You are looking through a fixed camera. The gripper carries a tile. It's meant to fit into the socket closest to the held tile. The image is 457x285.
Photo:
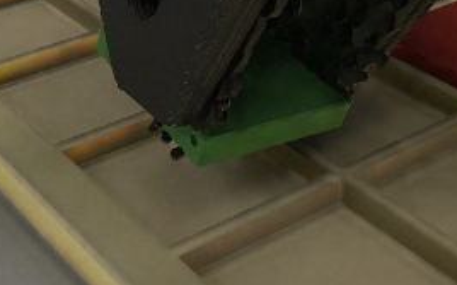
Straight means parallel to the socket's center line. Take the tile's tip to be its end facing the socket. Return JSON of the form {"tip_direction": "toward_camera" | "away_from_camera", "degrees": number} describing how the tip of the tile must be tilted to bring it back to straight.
{"tip_direction": "toward_camera", "degrees": 8}
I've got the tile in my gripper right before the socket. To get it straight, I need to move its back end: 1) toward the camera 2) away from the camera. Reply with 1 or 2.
2
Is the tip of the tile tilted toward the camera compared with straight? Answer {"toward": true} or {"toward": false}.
{"toward": false}
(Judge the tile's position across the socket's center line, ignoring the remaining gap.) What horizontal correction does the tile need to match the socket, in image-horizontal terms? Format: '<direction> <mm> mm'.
left 4 mm
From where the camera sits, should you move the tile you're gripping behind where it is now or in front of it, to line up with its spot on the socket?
In front
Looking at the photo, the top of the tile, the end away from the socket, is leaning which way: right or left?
right
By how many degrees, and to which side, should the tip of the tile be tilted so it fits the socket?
16° to the right
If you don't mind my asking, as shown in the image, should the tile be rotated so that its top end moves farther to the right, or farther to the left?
Its top end should move 16° farther to the left.
